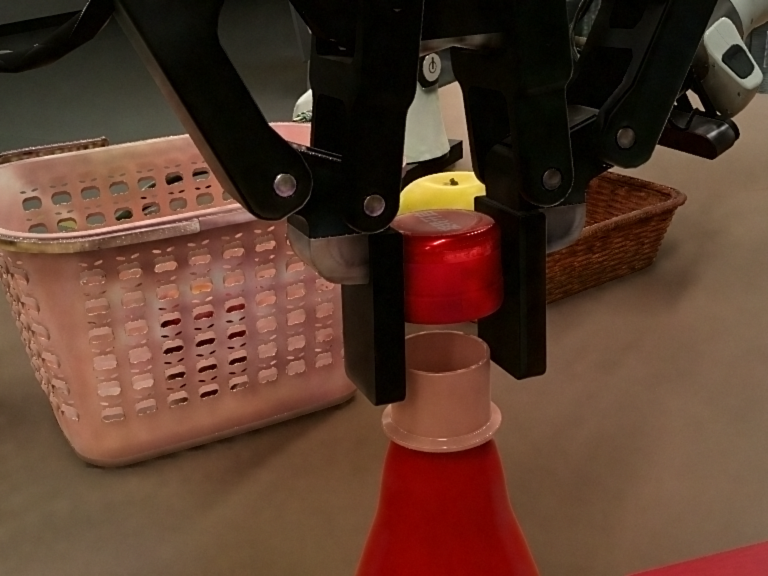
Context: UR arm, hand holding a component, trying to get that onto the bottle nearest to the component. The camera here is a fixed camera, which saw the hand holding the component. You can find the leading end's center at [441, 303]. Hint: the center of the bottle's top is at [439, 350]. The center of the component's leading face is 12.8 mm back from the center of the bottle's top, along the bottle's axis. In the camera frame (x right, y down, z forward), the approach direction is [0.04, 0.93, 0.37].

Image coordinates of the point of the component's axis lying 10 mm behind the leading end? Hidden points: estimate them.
[438, 261]

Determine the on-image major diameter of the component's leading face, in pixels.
125

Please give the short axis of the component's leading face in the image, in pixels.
41

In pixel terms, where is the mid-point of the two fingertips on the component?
[443, 370]

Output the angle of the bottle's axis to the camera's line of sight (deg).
65

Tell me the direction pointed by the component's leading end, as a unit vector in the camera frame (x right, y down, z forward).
[0.07, 0.95, 0.31]

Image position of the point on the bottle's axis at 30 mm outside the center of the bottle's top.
[436, 228]

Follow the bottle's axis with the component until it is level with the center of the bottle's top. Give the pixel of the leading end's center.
[442, 354]

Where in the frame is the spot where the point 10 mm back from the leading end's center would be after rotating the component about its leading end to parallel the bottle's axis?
[440, 262]

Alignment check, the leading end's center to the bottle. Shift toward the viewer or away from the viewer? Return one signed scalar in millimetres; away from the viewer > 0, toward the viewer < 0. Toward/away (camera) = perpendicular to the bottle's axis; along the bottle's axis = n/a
2.2

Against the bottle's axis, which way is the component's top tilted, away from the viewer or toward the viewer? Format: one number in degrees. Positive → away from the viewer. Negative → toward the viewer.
4

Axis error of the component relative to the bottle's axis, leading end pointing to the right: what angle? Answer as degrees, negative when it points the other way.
2
